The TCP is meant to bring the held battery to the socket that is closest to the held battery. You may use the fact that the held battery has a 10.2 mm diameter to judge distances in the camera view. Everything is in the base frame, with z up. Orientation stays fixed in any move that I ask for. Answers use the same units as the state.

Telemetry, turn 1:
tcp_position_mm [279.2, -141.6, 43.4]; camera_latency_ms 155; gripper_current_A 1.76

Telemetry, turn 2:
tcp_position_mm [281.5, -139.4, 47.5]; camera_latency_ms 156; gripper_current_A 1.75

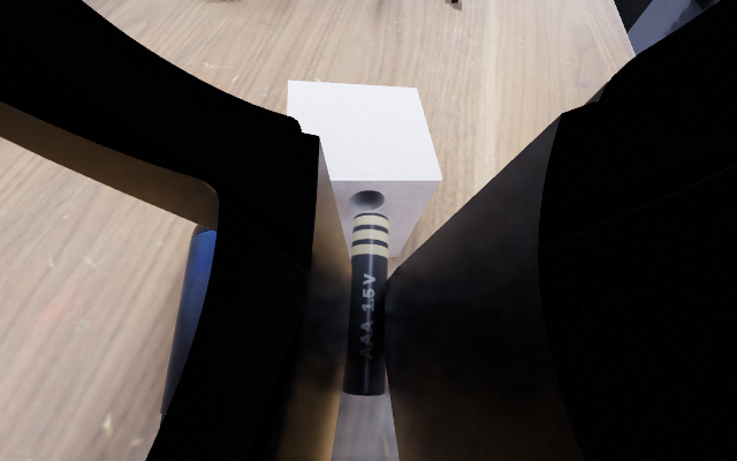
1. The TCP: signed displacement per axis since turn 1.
[2.3, 2.2, 4.1]

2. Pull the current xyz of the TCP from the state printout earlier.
[281.5, -139.4, 47.5]

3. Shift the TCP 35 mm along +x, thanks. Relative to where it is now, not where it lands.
[35.0, 0.0, 0.0]
